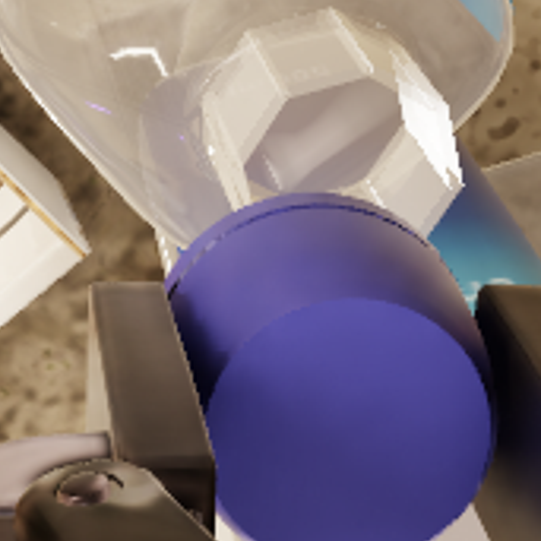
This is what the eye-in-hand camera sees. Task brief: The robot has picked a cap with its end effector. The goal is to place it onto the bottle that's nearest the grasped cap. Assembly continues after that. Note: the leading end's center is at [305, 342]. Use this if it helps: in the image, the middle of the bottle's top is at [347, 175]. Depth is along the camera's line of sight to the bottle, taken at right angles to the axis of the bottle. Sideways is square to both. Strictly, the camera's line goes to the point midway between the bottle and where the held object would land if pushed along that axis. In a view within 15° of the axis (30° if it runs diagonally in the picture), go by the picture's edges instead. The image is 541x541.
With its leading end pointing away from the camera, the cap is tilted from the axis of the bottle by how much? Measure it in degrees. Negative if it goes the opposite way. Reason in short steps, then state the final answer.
If it were straight, the cap would be seen about 34° from end-on
It's seen about 24° from end-on
Its rear end leans 34 - 24 = 10° nearer to the camera, so its leading end points further from the camera
Answer: +10

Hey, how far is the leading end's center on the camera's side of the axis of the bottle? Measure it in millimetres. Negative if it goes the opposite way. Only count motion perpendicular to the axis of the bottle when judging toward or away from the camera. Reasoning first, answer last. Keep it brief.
Leading end at [305, 342], bottle at [347, 175]
Gap along the axis ≈ 20.0 mm
Pushed straight on, it lands at [263, 246]
Its miss has a component of 25.7 px further from the camera
Scale that way ≈ 8.07 px/mm
Offset = 25.7 / 8.07 = 3.2 mm
Answer: -3.2

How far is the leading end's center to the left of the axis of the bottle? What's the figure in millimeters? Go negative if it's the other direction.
+11.7

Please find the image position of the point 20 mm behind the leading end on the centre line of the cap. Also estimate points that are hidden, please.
[344, 428]

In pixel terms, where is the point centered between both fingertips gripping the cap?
[316, 380]

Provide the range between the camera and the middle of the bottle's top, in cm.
19.7 cm

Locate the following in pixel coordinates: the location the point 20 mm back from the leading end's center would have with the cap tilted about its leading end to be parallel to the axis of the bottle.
[357, 461]

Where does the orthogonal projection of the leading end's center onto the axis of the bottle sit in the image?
[399, 265]
